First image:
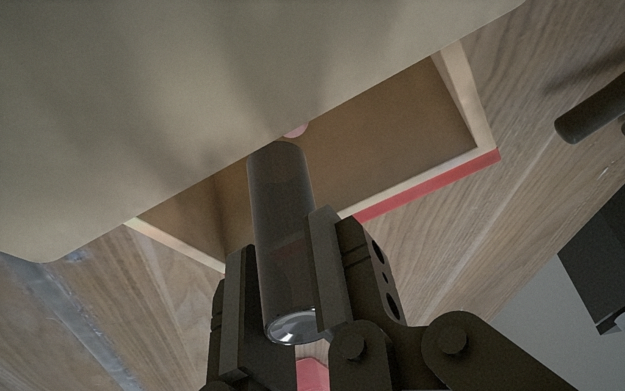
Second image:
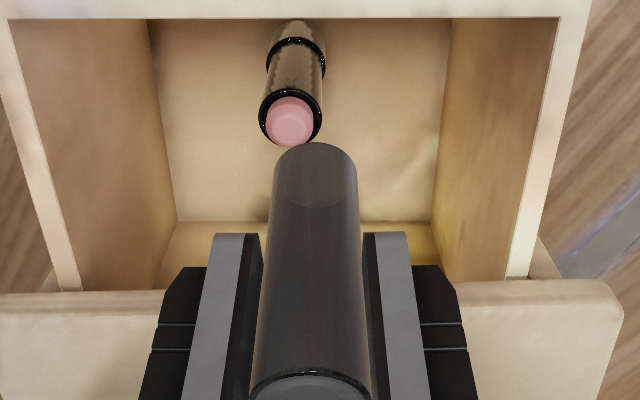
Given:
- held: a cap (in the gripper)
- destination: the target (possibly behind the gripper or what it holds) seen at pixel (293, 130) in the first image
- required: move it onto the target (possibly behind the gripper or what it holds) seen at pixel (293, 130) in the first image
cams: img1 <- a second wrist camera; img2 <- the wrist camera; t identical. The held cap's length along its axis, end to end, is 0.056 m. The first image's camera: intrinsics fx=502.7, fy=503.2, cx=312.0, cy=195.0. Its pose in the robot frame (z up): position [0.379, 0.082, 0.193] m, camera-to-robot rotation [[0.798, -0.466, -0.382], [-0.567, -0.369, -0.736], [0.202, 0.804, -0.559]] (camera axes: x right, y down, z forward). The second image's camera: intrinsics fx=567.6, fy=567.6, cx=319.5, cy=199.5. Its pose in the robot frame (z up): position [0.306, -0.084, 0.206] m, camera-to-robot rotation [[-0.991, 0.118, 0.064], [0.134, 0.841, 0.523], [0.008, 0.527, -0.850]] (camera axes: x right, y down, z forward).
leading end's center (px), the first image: [276, 163]
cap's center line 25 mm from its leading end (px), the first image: [286, 225]
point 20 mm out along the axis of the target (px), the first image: [304, 177]
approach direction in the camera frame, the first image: [-0.20, -0.80, 0.56]
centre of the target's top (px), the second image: [288, 131]
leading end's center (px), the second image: [315, 176]
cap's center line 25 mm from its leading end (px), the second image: [313, 256]
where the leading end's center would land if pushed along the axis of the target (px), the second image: [315, 149]
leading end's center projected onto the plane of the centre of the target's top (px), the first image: [269, 130]
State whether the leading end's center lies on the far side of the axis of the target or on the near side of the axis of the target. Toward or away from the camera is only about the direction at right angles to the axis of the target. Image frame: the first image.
near side
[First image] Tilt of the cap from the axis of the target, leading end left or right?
right
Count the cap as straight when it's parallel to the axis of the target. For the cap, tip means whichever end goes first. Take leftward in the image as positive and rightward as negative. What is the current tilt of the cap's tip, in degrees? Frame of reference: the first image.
-1.8°
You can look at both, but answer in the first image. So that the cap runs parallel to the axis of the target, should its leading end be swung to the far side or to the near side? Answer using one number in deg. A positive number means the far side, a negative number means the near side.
-7.0
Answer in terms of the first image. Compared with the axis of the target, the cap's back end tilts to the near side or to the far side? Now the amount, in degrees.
7.0° to the near side
